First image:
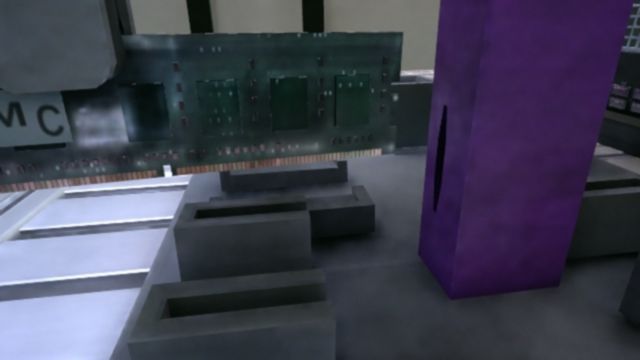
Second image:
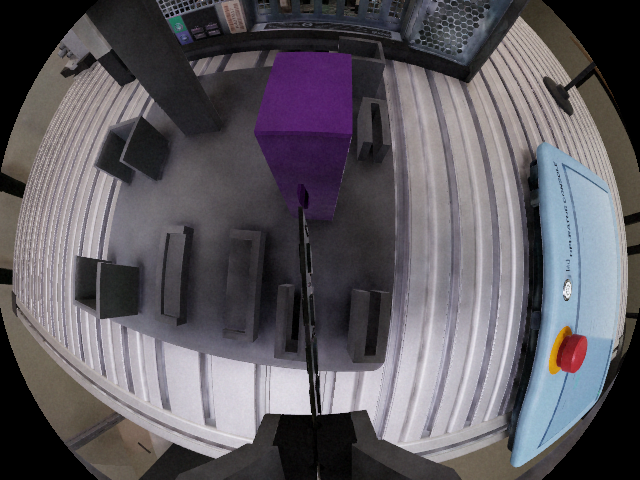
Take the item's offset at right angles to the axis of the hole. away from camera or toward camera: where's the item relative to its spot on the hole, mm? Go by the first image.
toward camera, 7.6 mm

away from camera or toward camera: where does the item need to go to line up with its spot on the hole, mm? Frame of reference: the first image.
away from camera, 7.6 mm

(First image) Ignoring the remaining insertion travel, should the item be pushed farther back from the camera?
Yes.

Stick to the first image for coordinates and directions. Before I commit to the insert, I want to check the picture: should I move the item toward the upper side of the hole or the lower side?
Move it toward the lower side in the picture.

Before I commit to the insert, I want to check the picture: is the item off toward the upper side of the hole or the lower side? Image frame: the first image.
It's off toward the upper side in the picture.

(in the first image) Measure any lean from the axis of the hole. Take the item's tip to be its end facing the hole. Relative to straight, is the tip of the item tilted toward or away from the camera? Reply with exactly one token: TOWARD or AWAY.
AWAY

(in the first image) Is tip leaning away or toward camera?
away

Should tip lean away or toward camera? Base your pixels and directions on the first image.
toward
